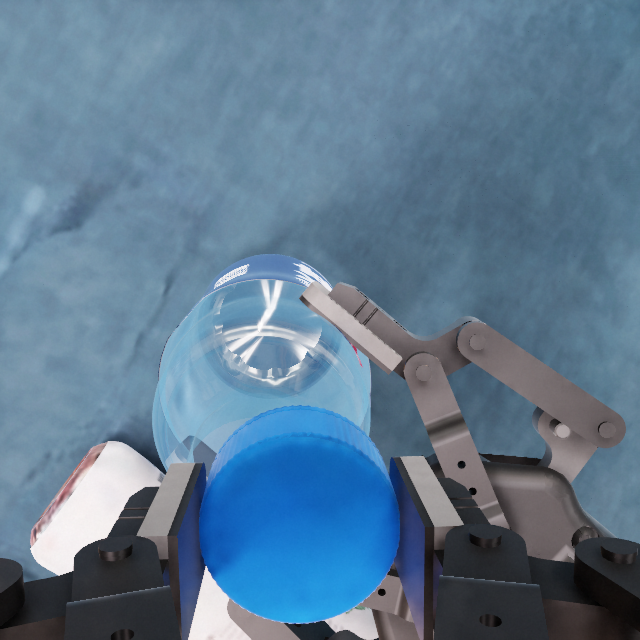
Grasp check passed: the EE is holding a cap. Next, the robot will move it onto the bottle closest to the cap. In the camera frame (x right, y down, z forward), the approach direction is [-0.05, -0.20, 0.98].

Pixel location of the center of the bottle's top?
(256, 487)
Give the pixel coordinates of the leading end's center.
(298, 492)
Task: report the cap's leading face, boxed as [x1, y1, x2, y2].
[207, 404, 388, 576]
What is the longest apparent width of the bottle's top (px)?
148 px
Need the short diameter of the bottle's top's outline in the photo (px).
136 px
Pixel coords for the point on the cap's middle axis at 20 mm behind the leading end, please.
(300, 533)
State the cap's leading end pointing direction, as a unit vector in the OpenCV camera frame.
[-0.05, -0.16, 0.99]
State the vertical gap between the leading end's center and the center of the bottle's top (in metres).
0.0040 m
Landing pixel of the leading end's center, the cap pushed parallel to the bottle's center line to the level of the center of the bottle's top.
(298, 484)
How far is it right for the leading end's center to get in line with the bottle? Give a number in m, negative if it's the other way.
-0.0096
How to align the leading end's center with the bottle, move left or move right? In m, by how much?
left, 0.0096 m
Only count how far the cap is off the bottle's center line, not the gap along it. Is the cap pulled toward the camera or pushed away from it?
pulled
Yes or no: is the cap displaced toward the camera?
Yes
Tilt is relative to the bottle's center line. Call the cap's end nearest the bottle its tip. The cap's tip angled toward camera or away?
away
